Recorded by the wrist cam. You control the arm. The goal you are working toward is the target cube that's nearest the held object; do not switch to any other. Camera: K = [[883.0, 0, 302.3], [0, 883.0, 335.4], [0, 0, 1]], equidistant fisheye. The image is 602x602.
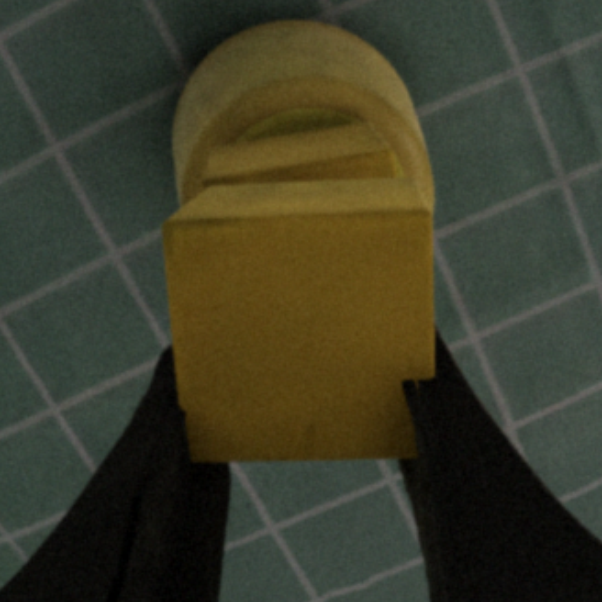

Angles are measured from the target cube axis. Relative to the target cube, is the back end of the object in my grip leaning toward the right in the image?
No
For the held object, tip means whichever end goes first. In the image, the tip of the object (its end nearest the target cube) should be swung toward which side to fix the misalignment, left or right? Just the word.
left
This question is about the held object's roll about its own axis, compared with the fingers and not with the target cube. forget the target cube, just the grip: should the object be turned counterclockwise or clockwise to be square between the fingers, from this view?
counterclockwise
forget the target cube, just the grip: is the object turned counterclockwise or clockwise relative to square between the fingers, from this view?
clockwise
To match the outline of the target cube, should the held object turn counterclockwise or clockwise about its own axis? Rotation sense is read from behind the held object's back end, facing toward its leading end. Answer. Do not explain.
counterclockwise
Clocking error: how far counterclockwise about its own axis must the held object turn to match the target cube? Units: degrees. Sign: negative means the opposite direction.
6
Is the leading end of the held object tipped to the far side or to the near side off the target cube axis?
far side
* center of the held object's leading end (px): (315, 281)
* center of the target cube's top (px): (312, 255)
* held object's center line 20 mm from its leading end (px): (308, 313)
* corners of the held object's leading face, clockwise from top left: (206, 185), (416, 176), (420, 374), (221, 379)
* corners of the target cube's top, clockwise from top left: (199, 180), (394, 148), (417, 326), (235, 356)
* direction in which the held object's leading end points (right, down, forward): [0.07, -0.30, 0.95]
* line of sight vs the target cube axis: 17°
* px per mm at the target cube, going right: 5.5
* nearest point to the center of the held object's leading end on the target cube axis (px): (316, 278)
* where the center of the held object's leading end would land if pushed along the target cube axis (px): (311, 258)
